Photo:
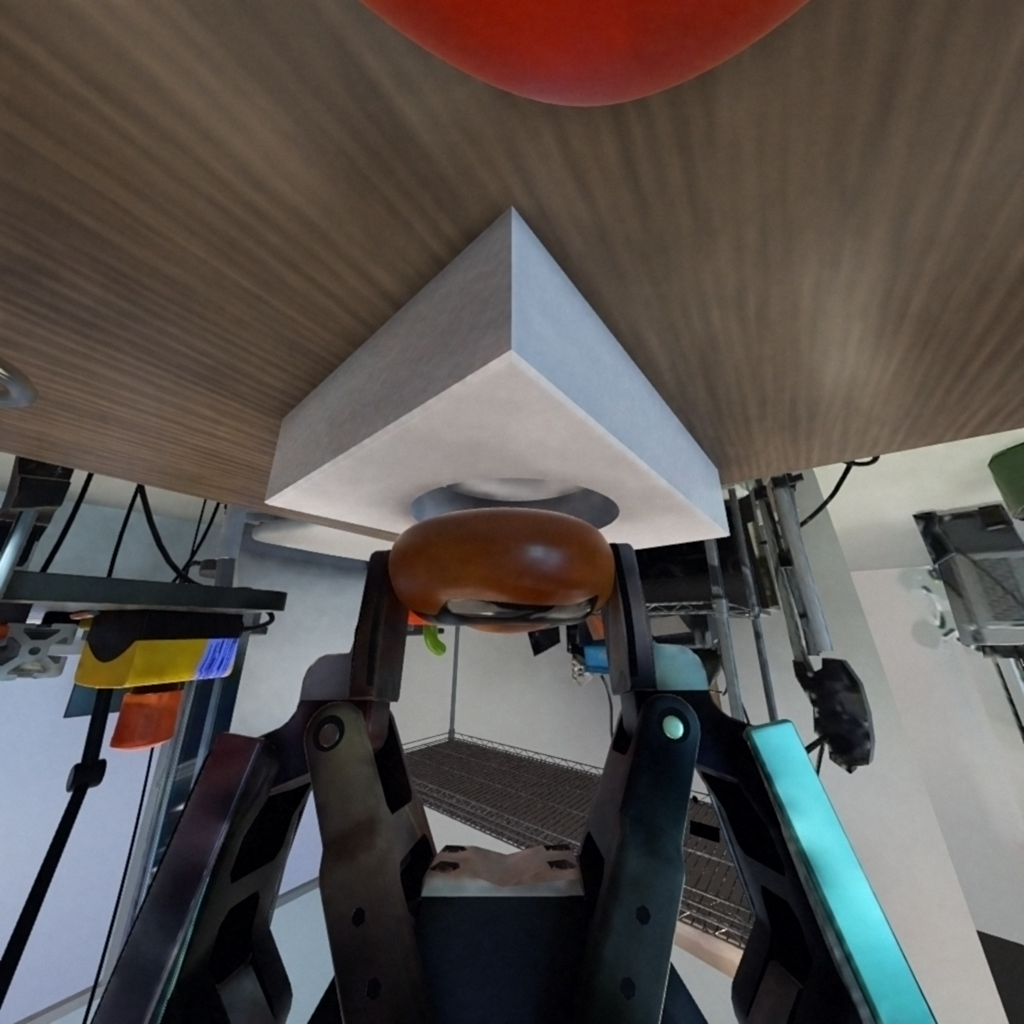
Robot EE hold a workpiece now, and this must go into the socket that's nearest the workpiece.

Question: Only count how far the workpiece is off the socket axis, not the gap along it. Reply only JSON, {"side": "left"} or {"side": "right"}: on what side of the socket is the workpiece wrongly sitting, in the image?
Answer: {"side": "left"}
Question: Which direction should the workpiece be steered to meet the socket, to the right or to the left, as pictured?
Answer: It should be steered to the right.
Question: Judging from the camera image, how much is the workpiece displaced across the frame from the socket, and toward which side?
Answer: 3.9 mm toward the left
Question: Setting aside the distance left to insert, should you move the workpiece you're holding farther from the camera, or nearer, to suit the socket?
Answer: Farther
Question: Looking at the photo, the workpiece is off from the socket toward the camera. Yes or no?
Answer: Yes
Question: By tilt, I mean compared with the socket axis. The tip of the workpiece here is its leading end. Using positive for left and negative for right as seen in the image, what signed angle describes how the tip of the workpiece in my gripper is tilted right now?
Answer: 2°
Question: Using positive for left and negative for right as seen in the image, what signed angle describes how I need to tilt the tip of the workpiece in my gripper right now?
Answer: -2°
